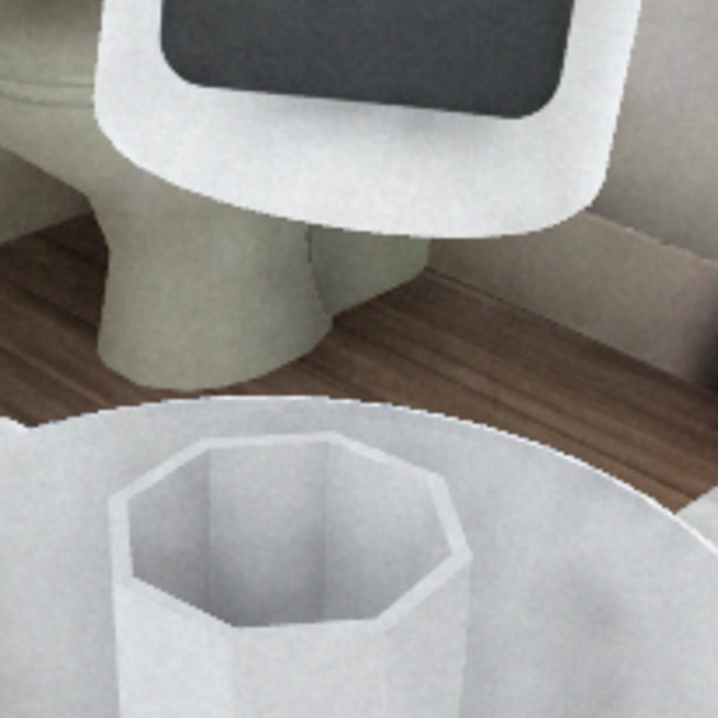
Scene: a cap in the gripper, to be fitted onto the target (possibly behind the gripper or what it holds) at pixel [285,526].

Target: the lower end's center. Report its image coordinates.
[345, 161]
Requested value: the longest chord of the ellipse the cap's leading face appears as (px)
505 px
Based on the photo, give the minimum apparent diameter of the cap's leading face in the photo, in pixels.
132 px
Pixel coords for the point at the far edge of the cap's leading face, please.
[339, 102]
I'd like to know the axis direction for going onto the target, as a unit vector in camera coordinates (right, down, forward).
[-0.03, 0.85, 0.52]
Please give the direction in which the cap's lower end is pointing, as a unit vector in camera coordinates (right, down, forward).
[-0.15, 0.90, 0.40]
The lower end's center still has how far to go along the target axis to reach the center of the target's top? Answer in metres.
0.030 m
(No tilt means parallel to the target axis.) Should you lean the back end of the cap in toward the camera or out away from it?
toward
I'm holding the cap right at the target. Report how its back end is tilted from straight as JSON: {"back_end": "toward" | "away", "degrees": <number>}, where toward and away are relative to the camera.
{"back_end": "away", "degrees": 8}
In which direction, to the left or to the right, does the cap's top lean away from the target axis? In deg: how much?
right, 7°
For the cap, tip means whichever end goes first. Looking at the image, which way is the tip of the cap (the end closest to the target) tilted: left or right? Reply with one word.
left
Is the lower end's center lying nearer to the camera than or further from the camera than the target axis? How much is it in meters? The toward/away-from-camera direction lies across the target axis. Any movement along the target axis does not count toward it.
0.000 m
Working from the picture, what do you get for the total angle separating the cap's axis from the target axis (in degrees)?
10°
